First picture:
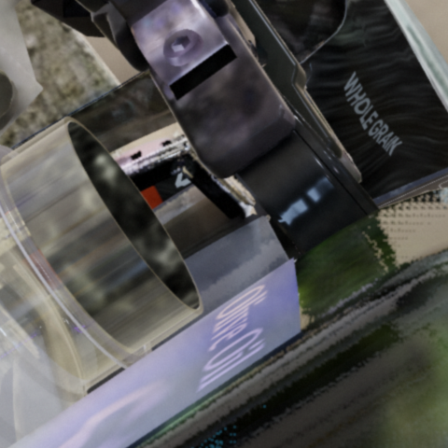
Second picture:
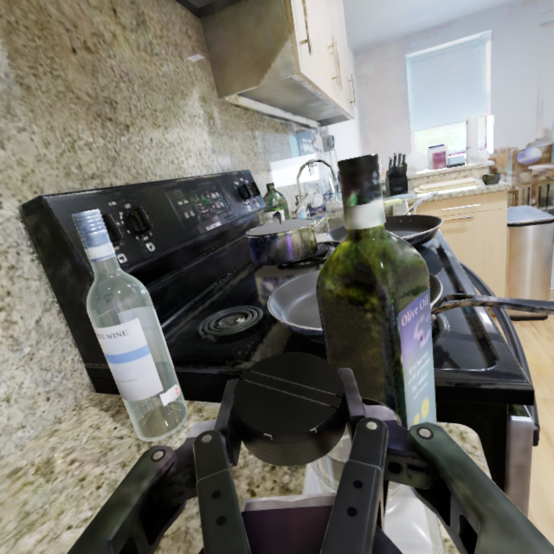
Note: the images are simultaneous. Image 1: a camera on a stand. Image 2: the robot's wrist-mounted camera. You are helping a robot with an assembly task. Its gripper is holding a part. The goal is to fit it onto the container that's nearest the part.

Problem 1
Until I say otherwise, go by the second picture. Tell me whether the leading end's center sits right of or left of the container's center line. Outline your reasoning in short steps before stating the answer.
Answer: Leading end at x=291, y=416, container at x=355, y=427
Gap along the axis ≈ 22.1 mm
Pushed straight on, it lands at x=299, y=449
Its miss has a component of 59.4 px left
Scale that way ≈ 1.82 px/mm
Offset = 59.4 / 1.82 = 32.6 mm
So: left

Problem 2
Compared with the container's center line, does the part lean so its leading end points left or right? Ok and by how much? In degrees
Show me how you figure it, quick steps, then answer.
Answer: Leading end at x=291, y=416
20 mm back along its center line: x=287, y=387
If it were straight, that would be at x=285, y=384
The difference has a component of 1.9 px right
At about 2.0 px/mm, that's 1.9 / 2.0 = 1.0 mm
Its back end leans asin(1.0 / 20) = 3° that way, so its leading end points left
So: left, 3 degrees

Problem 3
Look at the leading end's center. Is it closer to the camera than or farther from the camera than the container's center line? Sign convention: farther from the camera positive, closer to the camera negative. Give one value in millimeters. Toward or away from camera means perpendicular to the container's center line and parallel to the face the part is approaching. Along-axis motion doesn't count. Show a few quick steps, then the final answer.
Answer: The second picture: leading end at x=291, y=416, container at x=355, y=427
The first picture: leading end at x=264, y=204, container at x=135, y=215
Let g be the gap along the axis, d the offset away from the second picture's camera, and s the offset to the right in the second picture
s ≈ -32.7 mm
In the second picture it looks 6.9 mm out along the axis: 0.72 g + 0.69 d + 0.08 s = 6.9
In the first picture it looks 26.7 mm out along the axis: 0.99 g - 0.1 d - 0.12 s = 26.7
Solving: g = 22.1 mm, d = -9.2 mm
So: -9.2

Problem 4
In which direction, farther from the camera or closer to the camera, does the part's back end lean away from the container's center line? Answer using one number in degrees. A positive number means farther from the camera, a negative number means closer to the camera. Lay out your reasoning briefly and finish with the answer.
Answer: If it were straight, the part would be seen about 49° from end-on
It's seen about 42° from end-on
Its back end leans 49 - 42 = 7° closer to the camera, so its leading end points farther from the camera
So: -7

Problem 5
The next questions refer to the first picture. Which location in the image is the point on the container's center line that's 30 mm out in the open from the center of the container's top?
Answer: x=251, y=138

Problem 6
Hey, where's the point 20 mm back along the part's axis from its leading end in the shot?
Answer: x=326, y=150

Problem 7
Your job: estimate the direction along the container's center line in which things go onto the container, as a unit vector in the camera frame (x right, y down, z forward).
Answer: [-0.83, 0.55, -0.02]

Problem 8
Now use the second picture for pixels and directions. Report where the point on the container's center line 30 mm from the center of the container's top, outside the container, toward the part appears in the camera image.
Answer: x=349, y=382

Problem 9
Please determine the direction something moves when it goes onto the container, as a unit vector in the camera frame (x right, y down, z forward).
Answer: [0.19, 0.94, 0.30]

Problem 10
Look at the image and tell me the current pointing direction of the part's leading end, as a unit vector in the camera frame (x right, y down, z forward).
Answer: [0.14, 0.90, 0.41]

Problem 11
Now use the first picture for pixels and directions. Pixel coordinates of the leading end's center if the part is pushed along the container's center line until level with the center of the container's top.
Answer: x=187, y=254
